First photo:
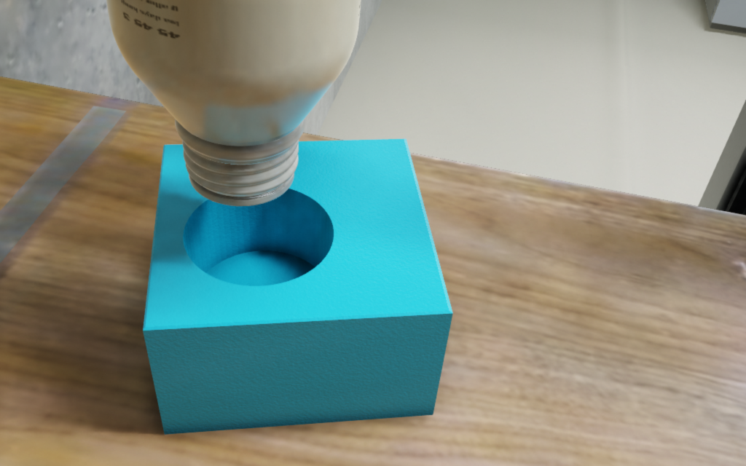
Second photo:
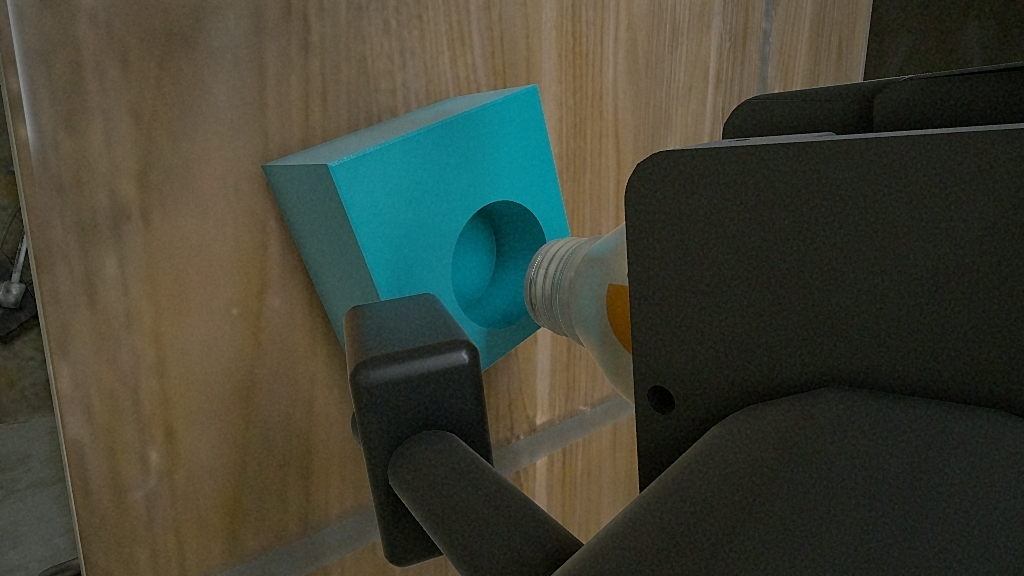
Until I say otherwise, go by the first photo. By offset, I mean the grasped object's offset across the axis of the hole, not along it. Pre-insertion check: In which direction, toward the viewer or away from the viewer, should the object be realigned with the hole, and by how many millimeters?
Away from the viewer, 1 mm
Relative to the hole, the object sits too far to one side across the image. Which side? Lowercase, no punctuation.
left
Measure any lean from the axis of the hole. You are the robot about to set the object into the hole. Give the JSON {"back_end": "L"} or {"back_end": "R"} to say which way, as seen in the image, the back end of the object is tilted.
{"back_end": "R"}
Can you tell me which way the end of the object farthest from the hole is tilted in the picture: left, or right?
Right
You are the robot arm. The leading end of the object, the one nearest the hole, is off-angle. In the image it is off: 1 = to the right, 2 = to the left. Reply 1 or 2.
2
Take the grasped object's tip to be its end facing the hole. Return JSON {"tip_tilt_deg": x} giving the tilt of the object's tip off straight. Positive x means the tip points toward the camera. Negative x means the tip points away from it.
{"tip_tilt_deg": 1.6}
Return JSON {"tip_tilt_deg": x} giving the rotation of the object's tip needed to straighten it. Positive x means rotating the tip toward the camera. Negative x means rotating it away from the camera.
{"tip_tilt_deg": -1.6}
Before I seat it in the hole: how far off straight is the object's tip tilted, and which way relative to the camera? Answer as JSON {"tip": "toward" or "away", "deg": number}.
{"tip": "toward", "deg": 1.6}
